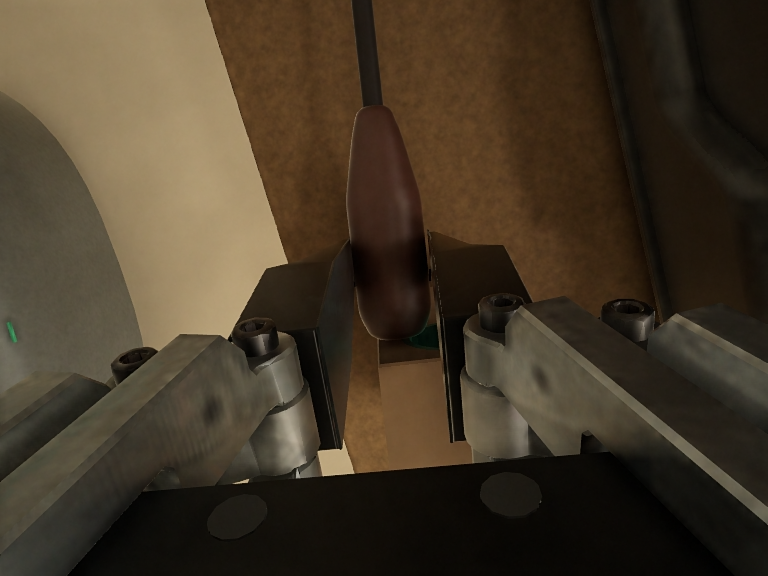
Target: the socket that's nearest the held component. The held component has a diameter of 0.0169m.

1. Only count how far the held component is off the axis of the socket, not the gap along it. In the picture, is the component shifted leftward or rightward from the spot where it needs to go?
It's shifted leftward.
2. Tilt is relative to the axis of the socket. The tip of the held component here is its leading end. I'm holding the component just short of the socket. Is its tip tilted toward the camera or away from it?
Toward the camera.
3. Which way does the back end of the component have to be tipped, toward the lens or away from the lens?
Toward the lens
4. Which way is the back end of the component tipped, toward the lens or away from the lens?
Away from the lens
